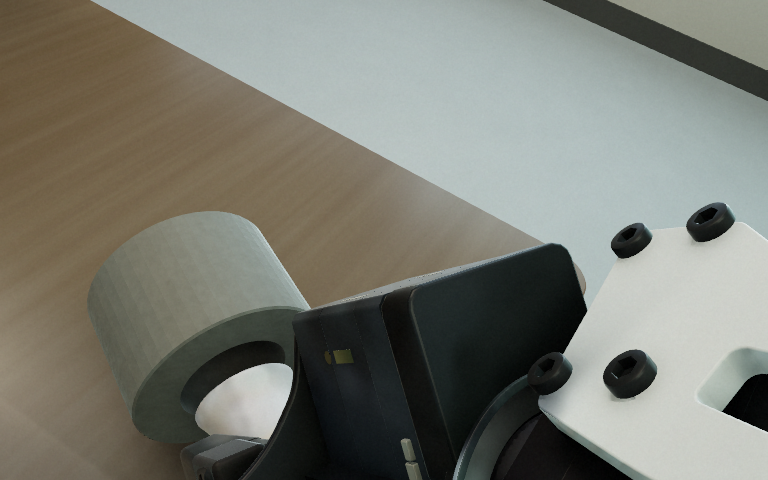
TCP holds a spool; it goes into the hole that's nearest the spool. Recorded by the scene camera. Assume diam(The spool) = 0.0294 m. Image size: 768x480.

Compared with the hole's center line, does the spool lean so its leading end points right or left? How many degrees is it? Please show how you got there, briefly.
Leading end at [244, 395]
10 mm back along its center line: [259, 425]
If it were straight, that would be at [260, 423]
The difference has a component of 0.8 px left
At about 3.79 px/mm, that's 0.8 / 3.79 = 0.2 mm
Its rear end leans asin(0.2 / 10) = 1° that way, so its leading end points right
Final answer: Right, 1°

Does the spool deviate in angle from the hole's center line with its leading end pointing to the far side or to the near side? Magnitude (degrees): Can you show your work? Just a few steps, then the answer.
If it were straight, the spool would be seen about 62° from end-on
It's seen about 65° from end-on
Its rear end leans 65 - 62 = 3° to the far side, so its leading end points to the near side
Final answer: Near side, 3°

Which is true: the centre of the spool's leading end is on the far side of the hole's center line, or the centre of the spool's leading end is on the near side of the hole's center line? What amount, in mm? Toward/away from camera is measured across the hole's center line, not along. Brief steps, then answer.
Leading end at [244, 395], hole at [234, 379]
Gap along the axis ≈ 7.2 mm
Pushed straight in, it lands at [234, 375]
Its miss has a component of 3.1 px to the near side
Scale that way ≈ 1.74 px/mm
Offset = 3.1 / 1.74 = 1.8 mm
Final answer: Near side, 1.8 mm

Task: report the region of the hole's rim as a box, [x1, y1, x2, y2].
[180, 340, 285, 415]

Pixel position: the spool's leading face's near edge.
[233, 374]

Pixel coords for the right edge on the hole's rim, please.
[284, 351]

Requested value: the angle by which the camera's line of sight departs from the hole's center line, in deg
60°

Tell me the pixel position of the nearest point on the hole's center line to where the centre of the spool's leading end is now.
[245, 398]
